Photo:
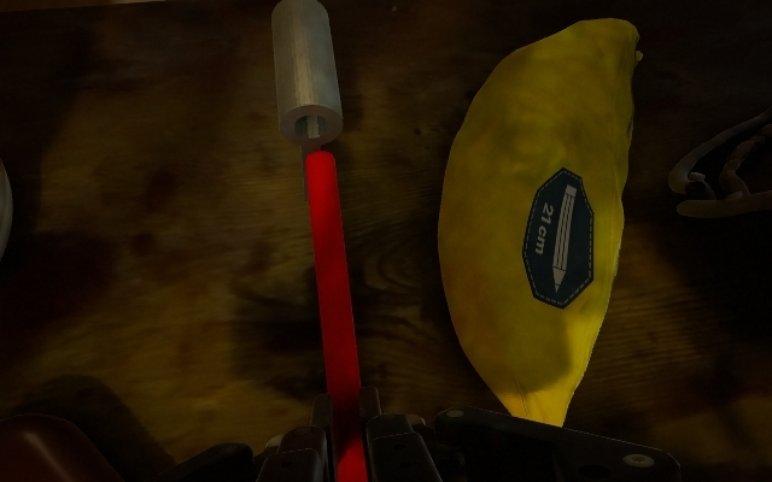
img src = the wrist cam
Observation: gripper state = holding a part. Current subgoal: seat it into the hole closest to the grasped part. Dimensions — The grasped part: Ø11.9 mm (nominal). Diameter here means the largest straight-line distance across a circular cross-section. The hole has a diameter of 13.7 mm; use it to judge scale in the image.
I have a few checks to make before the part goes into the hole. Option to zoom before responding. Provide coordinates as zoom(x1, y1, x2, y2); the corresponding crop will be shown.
zoom(220, 70, 410, 260)
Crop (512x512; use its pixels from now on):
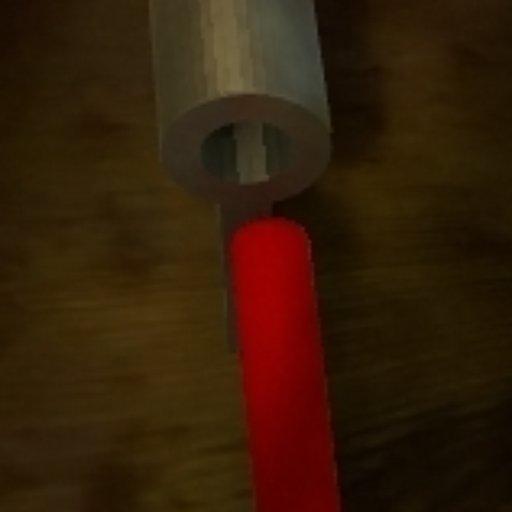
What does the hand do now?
Tilt the part's back end 10° closer to the camera, pivoting on its leading end. Move the part 1.8 mm left and 13.1 mm closer to the camera. Then push it straight in.
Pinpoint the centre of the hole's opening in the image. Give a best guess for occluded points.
(247, 153)
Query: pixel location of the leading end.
(267, 228)
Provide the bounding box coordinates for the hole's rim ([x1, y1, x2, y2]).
[199, 121, 294, 183]
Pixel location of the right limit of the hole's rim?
(295, 149)
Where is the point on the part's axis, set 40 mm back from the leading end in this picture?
(294, 478)
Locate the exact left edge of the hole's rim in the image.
(199, 157)
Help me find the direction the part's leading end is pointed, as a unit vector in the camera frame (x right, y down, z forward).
[-0.13, -0.95, 0.27]
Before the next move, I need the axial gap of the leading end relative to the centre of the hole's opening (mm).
4.0 mm
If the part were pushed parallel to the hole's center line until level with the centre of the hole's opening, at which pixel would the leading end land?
(265, 208)
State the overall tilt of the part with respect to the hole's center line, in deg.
10°
